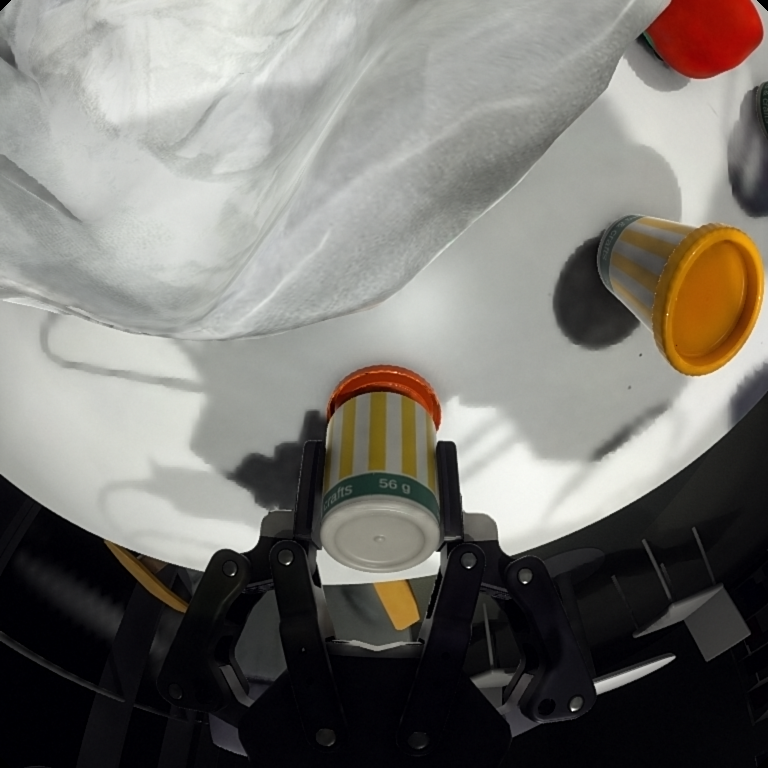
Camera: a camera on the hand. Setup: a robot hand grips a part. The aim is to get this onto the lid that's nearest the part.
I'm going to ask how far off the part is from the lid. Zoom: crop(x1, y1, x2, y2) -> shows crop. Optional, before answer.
crop(250, 350, 540, 640)
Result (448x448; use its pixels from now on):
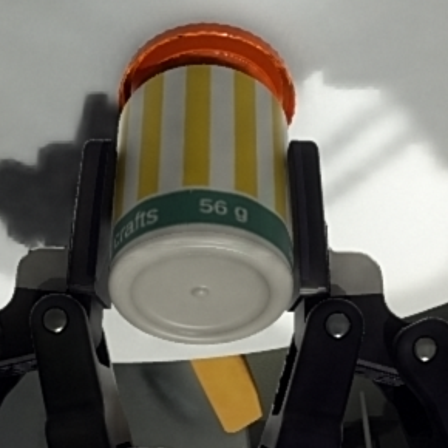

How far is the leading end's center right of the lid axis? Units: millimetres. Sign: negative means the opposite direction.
-1

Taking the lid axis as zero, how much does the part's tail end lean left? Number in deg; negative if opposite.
0

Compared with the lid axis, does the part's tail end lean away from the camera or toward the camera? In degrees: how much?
Toward, 4°

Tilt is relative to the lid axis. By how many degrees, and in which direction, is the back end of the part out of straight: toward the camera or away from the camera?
4°, toward the camera
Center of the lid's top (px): [206, 110]
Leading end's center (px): [203, 137]
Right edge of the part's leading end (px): [287, 138]
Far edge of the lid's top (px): [205, 163]
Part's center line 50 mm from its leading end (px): [200, 284]
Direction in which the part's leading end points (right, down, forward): [0.01, -0.48, 0.87]
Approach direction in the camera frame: [0.01, -0.55, 0.84]
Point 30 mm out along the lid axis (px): [205, 187]
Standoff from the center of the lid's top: 11 mm
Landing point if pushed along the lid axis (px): [203, 111]
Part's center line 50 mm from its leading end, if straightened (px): [199, 294]
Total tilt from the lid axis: 4°
